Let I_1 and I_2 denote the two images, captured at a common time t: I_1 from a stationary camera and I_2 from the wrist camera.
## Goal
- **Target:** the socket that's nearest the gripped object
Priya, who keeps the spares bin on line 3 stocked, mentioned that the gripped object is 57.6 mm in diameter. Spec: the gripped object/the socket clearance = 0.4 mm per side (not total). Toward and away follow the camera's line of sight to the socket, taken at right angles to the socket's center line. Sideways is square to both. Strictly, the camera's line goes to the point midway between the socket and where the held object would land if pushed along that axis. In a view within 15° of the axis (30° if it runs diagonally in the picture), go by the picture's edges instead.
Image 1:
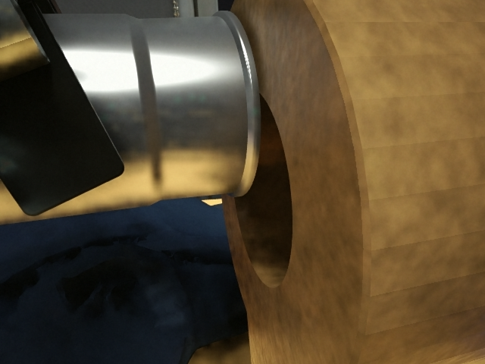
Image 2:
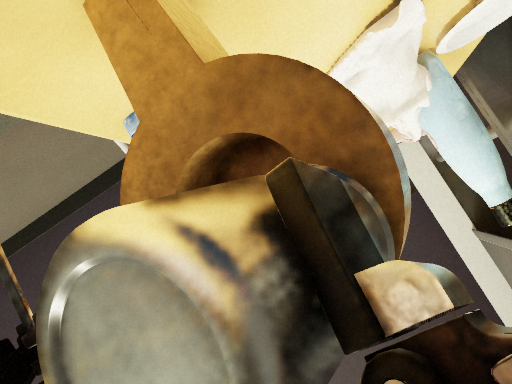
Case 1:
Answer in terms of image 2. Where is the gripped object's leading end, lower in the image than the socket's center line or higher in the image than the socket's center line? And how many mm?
lower, 21.4 mm
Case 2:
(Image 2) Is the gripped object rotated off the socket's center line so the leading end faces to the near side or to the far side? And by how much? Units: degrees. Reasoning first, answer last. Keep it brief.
Leading end at [306, 248]
50 mm back along its center line: [232, 298]
If it were straight, that would be at [245, 293]
The difference has a component of 13.9 px to the far side
At about 3.74 px/mm, that's 13.9 / 3.74 = 3.7 mm
Its tail end leans asin(3.7 / 50) = 4° that way, so its leading end points to the near side
Final answer: near side, 4 degrees
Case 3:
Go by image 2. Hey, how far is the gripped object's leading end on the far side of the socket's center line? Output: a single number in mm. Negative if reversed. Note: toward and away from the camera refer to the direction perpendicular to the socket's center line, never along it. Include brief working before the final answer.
Image 2: leading end at [306, 248], socket at [240, 212]
Image 1: leading end at [226, 108], socket at [254, 188]
Let g be the gap along the axis, d the offset away from image 2's camera, and s the offset downward in image 2
s ≈ 21.4 mm
In image 2 it looks -18.0 mm out along the axis: 0.45 g + 0.88 d - 0.14 s = -18.0
In image 1 it looks 5.7 mm out along the axis: 0.96 g - 0.25 d - 0.1 s = 5.7
Solving: g = 3.3 mm, d = -18.7 mm
Final answer: -18.7
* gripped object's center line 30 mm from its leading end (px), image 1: [131, 115]
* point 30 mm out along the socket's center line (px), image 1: [152, 200]
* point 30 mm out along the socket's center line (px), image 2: [198, 224]
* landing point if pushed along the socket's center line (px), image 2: [309, 246]
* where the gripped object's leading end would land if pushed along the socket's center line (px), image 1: [236, 108]
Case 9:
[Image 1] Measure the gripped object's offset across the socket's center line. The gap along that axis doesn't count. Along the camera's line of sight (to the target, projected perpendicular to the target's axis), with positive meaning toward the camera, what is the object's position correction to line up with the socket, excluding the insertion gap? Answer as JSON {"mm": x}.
{"mm": 12.4}
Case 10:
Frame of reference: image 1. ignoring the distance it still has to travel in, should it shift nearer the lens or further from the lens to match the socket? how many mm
nearer the lens, 12.4 mm
